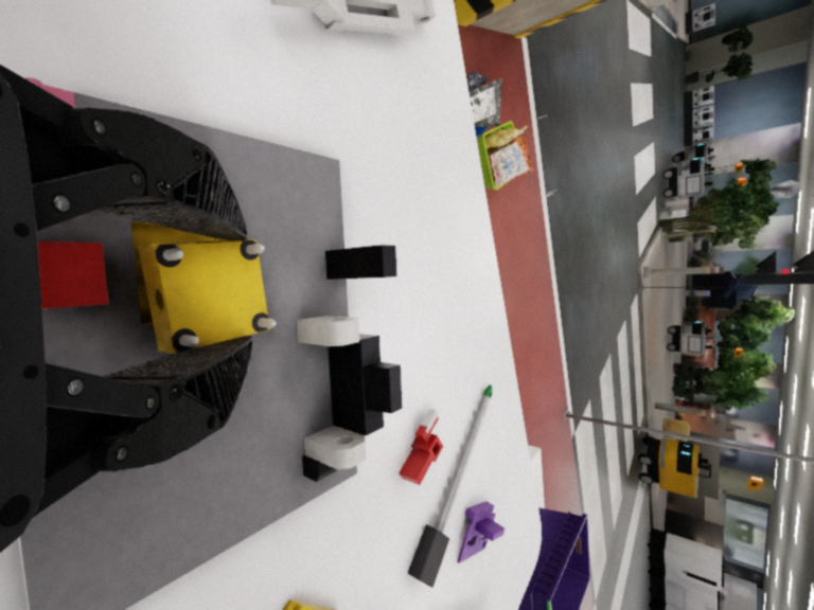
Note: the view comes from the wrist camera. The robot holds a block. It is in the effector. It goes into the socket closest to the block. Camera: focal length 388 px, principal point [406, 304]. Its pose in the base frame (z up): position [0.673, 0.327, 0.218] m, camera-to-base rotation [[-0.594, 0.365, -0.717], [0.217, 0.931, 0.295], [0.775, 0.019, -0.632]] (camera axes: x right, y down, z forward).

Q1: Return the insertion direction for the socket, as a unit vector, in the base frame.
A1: [0.00, 0.00, -1.00]
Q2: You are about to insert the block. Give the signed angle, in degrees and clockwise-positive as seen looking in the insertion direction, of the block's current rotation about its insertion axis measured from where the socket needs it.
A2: -4°
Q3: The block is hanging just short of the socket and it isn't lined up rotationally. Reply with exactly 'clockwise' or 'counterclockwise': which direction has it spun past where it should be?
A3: counterclockwise
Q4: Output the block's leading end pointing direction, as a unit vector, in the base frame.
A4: [0.01, 0.01, -1.00]
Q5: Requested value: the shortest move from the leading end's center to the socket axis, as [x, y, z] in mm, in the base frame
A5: [-3.2, -9.5, 0.0]
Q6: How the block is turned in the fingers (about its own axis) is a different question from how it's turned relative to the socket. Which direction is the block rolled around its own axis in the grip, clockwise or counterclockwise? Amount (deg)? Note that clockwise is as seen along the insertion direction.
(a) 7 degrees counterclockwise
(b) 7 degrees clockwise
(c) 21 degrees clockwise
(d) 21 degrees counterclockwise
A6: a
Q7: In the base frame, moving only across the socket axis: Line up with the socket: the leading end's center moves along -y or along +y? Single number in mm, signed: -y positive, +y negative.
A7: 10
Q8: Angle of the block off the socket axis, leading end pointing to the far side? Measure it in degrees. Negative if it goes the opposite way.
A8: -1
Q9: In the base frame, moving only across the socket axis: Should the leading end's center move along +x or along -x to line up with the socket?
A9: -x
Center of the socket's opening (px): [191, 272]
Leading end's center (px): [200, 292]
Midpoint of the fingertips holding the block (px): [243, 288]
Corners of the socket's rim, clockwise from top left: [130, 220], [234, 226], [241, 314], [141, 326]
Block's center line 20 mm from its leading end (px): [220, 292]
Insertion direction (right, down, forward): [-0.77, -0.02, 0.63]
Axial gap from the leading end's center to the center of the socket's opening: 9 mm
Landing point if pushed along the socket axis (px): [192, 292]
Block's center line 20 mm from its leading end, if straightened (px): [219, 292]
